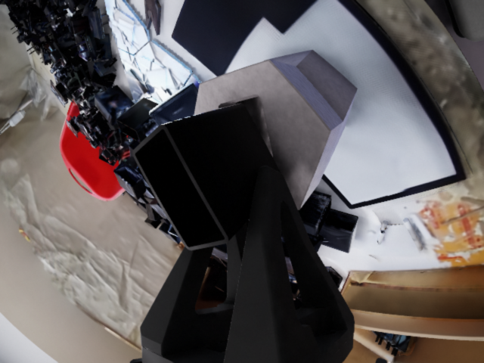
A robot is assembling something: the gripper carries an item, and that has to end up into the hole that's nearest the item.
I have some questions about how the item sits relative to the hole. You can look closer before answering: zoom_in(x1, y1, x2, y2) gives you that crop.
zoom_in(160, 50, 330, 220)
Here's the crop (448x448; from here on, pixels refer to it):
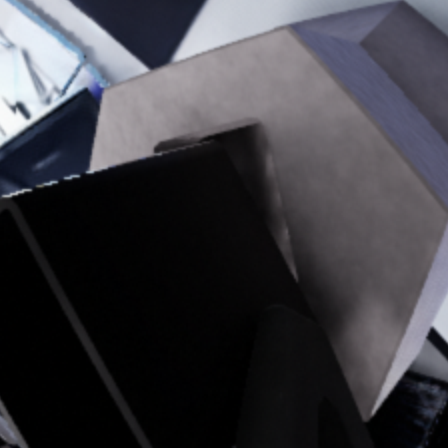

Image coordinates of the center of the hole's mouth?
[229, 244]

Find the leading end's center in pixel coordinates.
[228, 264]

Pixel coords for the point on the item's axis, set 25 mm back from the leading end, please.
[153, 309]

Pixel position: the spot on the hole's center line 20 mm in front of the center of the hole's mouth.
[169, 268]

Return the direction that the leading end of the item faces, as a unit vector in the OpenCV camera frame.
[0.48, -0.38, 0.79]

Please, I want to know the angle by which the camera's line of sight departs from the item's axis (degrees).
32

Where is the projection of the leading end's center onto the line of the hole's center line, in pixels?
[221, 247]

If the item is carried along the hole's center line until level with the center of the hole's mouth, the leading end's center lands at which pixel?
[236, 261]

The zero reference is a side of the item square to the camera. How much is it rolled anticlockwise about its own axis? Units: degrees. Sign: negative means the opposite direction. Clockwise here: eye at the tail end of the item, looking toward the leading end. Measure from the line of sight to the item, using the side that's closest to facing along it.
-3

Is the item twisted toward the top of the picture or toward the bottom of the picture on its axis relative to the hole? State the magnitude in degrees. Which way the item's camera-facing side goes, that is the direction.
16° up

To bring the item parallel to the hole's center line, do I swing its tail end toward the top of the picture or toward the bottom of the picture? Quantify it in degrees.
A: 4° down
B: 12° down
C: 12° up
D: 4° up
D

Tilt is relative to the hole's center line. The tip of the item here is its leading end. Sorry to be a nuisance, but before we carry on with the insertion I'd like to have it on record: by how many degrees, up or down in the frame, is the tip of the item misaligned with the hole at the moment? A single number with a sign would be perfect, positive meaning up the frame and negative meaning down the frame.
+4°

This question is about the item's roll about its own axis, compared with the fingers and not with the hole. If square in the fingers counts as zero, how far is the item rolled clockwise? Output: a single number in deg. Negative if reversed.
-5

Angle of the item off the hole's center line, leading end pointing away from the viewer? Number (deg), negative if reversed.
1

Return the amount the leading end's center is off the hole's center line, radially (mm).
3.5
